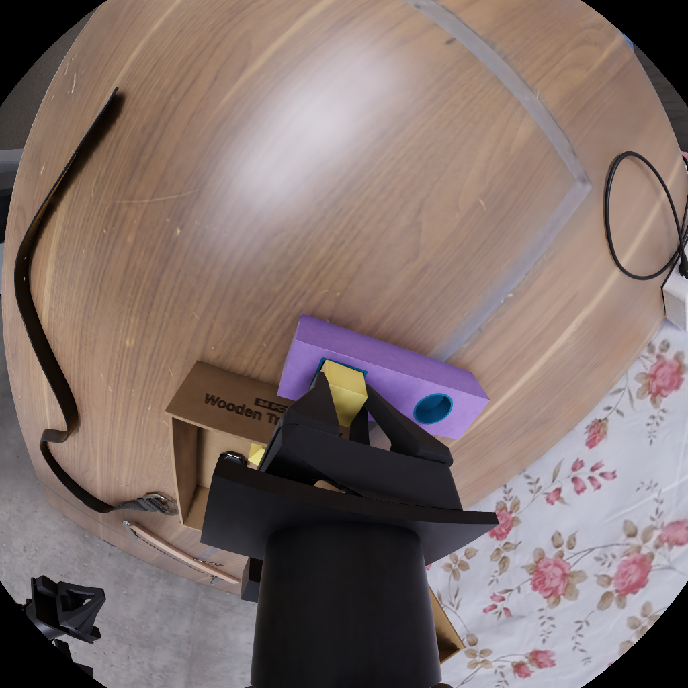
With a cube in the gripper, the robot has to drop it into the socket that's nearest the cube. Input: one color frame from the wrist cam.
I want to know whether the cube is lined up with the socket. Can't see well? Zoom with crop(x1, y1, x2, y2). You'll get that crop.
crop(280, 320, 390, 430)
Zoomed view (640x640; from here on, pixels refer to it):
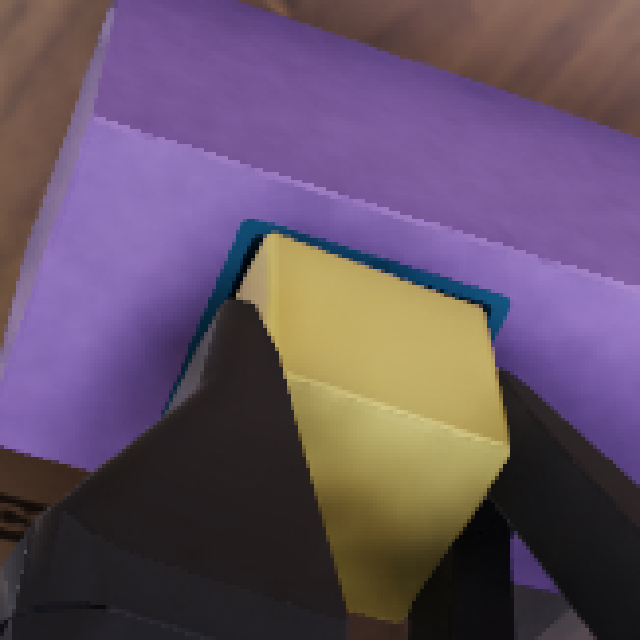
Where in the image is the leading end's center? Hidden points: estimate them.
(329, 357)
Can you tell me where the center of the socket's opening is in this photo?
(330, 367)
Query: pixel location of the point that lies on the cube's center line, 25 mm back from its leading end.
(339, 504)
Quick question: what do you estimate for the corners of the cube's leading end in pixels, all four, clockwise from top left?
(268, 227), (487, 306), (385, 475), (177, 406)
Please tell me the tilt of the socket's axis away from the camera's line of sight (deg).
37 deg
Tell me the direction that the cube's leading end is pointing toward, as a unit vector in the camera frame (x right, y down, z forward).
[-0.06, -0.47, 0.88]
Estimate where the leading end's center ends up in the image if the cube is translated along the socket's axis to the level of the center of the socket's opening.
(329, 339)
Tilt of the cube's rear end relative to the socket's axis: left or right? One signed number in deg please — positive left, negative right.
-1
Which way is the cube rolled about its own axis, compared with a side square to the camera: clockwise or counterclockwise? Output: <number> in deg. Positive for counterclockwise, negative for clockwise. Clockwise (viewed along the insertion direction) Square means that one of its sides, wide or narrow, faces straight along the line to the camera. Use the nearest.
-27
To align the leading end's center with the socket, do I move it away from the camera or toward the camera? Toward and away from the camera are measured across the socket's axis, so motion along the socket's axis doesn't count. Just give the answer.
away
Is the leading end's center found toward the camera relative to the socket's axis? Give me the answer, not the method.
yes
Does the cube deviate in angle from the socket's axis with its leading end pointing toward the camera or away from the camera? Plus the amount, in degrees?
away, 1 deg
